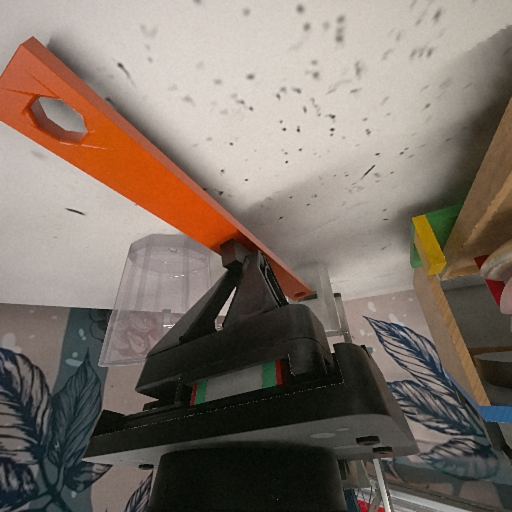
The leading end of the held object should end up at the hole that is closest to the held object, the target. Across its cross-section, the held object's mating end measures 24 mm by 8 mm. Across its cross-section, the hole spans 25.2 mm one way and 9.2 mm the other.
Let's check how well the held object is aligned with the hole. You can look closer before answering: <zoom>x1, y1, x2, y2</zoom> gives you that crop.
<zoom>230, 250, 330, 350</zoom>
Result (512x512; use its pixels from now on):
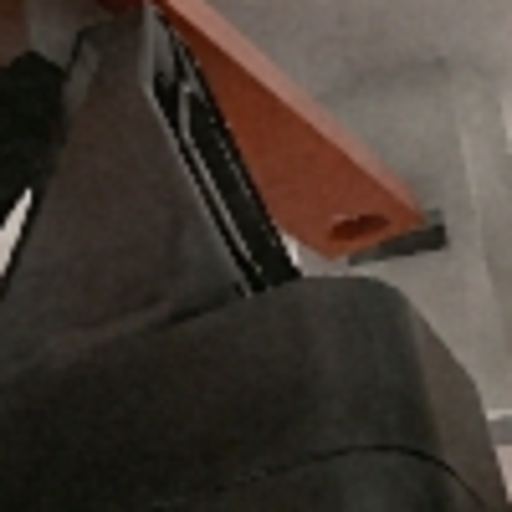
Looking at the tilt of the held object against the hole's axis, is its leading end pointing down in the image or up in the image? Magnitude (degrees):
9 deg down
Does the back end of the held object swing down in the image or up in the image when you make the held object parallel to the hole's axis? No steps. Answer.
Down
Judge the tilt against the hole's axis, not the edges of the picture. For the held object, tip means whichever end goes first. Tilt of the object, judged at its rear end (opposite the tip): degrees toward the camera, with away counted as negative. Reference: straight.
6°
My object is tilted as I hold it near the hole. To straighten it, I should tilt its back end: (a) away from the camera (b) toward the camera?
a
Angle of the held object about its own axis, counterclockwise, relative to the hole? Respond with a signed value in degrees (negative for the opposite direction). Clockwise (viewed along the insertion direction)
12
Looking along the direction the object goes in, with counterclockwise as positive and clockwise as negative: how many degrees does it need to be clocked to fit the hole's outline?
-12°
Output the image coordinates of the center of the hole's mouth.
[394, 238]
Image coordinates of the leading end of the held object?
[371, 226]
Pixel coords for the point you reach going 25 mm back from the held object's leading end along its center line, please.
[331, 196]
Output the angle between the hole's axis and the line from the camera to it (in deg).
26
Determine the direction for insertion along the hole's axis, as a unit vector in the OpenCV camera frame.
[0.63, 0.25, 0.74]
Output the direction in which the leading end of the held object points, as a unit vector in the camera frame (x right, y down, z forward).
[0.50, 0.39, 0.77]
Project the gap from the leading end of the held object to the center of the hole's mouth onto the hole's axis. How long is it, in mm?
Unclear from this far: probably 0 to 15 mm. A closer look would settle it.
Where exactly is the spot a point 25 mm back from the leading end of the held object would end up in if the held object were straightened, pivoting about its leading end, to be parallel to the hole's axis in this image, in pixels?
[316, 212]
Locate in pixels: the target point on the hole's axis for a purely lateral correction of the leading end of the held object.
[374, 233]
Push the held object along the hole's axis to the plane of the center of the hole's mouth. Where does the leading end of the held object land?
[391, 231]
